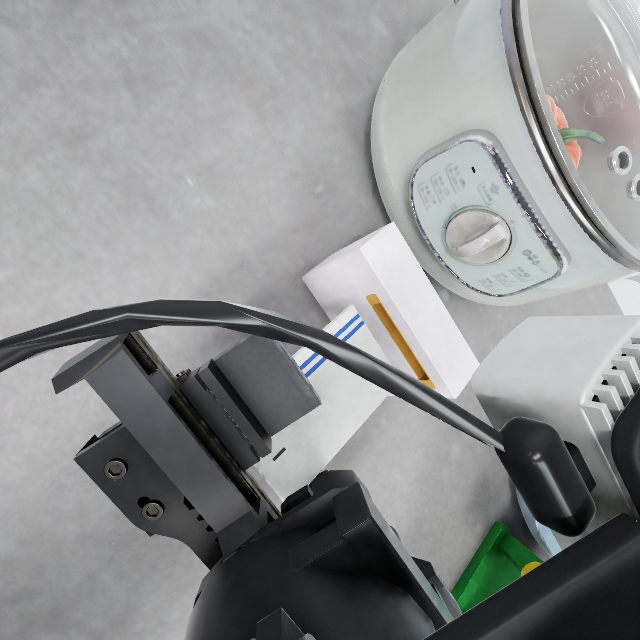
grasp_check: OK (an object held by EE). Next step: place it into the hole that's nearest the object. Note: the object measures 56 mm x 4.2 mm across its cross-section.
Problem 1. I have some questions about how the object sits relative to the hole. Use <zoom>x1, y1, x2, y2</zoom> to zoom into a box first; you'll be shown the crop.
<zoom>210, 230, 540, 560</zoom>
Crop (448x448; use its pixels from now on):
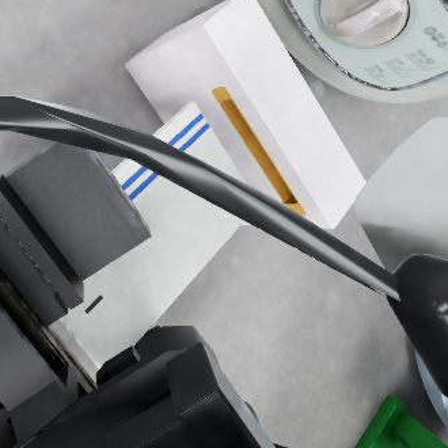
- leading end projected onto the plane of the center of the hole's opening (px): [248, 130]
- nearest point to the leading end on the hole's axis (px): [237, 177]
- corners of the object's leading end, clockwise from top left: [190, 103], [195, 102], [259, 202], [253, 202]
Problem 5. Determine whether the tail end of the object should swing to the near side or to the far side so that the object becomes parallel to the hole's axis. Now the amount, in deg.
near side, 1°
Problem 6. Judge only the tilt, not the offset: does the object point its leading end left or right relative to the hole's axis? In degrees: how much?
0°
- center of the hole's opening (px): [259, 153]
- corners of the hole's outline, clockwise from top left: [219, 101], [231, 98], [298, 204], [285, 204]
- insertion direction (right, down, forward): [0.66, -0.57, 0.48]
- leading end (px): [225, 153]
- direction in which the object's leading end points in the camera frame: [0.67, -0.58, 0.47]
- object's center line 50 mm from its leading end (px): [148, 231]
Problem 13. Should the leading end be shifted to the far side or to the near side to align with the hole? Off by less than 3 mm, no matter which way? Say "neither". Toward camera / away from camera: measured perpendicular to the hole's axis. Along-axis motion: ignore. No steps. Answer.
far side
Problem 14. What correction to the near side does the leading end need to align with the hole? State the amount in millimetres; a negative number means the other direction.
-7.8
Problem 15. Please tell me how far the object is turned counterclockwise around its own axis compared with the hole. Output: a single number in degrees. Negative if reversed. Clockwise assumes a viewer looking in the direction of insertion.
-2
